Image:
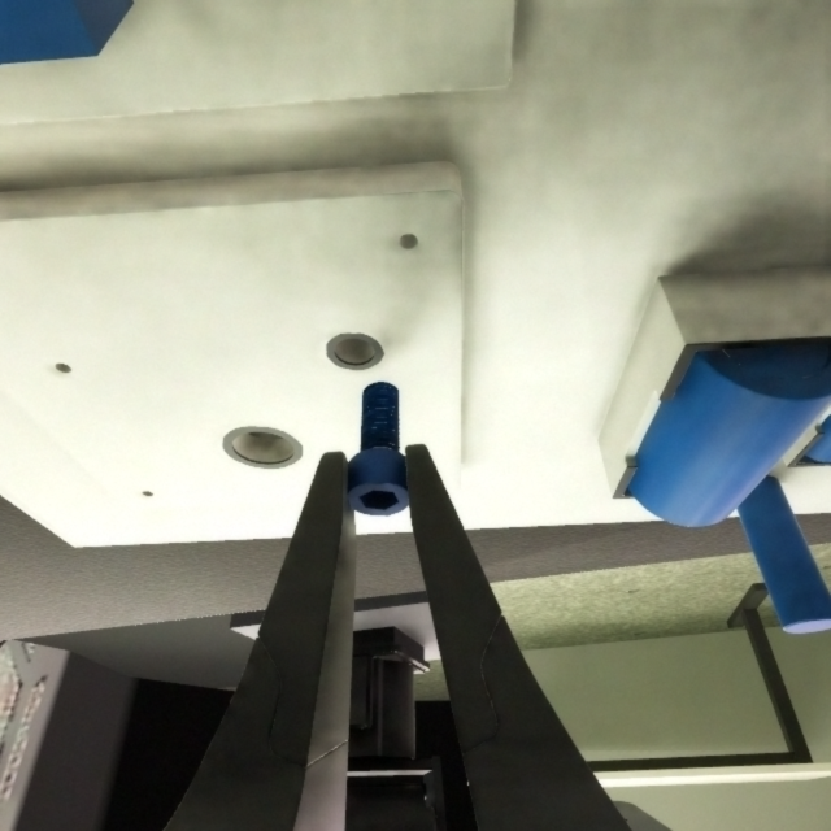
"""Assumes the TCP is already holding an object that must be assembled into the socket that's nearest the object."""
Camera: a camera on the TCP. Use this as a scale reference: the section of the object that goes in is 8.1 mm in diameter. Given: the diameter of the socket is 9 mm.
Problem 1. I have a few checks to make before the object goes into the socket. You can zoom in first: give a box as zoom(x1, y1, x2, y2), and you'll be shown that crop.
zoom(300, 320, 520, 540)
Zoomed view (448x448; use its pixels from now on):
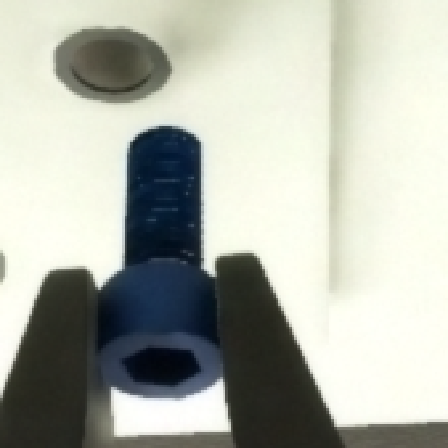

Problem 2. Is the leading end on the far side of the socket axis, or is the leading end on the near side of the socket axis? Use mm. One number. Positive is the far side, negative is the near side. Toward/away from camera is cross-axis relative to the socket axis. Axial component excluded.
3

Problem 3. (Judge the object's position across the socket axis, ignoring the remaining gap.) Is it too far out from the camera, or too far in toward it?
Too far out from the camera, 3 mm.

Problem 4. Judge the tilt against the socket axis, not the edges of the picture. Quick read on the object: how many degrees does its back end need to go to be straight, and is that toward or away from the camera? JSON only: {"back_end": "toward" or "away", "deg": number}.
{"back_end": "away", "deg": 5}

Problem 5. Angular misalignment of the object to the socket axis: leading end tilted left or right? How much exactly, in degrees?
0°
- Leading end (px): (165, 148)
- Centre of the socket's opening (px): (111, 66)
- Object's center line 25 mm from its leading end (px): (162, 340)
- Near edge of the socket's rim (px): (111, 38)
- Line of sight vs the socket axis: 48°
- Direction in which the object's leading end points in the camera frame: [-0.03, -0.76, 0.65]
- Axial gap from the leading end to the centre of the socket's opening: 9 mm
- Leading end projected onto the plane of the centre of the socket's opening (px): (166, 88)
